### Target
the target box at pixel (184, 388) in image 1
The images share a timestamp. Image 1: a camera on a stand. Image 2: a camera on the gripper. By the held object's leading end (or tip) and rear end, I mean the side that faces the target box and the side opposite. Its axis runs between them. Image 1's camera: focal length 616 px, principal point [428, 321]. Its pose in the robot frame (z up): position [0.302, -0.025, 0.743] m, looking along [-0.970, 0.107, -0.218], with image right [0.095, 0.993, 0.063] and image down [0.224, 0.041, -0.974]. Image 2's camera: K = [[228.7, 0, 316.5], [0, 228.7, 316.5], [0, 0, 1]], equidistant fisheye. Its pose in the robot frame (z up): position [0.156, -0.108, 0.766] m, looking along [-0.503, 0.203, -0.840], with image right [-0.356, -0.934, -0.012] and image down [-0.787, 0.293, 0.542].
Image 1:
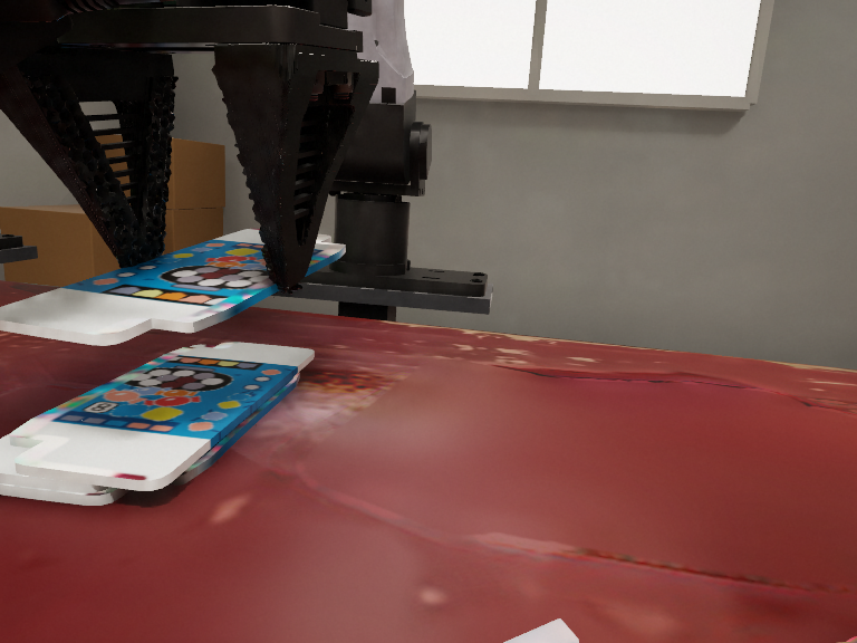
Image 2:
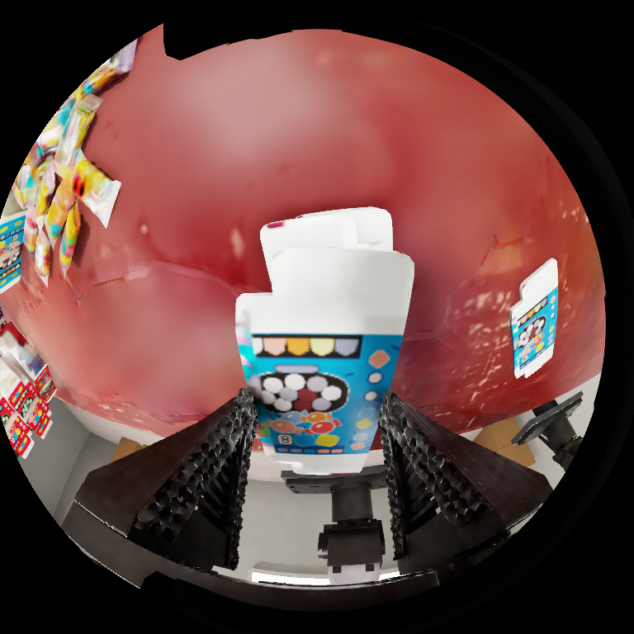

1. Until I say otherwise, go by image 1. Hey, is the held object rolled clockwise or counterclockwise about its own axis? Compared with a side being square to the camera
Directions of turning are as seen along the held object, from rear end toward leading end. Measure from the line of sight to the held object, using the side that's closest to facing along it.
Clockwise

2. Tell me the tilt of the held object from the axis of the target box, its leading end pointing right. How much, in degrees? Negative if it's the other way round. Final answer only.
4

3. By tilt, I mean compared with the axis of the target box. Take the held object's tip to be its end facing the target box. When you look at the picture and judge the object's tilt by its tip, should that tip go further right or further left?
The tip should go further left.

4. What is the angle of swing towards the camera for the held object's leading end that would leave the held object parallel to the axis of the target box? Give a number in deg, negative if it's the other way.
6

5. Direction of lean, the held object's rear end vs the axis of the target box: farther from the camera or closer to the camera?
Closer

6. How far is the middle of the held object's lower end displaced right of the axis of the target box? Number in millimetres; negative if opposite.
12

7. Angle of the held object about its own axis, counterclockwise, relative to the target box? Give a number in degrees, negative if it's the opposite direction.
-9
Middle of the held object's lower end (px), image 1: [218, 275]
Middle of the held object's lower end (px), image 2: [317, 405]
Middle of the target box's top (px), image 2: [337, 337]
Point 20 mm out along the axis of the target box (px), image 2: [339, 362]
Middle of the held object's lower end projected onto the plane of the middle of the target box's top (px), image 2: [318, 345]
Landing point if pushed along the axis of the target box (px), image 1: [219, 388]

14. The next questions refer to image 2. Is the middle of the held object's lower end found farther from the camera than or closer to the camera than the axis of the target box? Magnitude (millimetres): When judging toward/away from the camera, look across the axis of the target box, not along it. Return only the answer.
Farther, 5 mm

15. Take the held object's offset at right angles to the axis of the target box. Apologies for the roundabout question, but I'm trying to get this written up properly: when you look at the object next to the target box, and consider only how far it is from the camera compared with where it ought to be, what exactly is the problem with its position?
It's too far from the camera
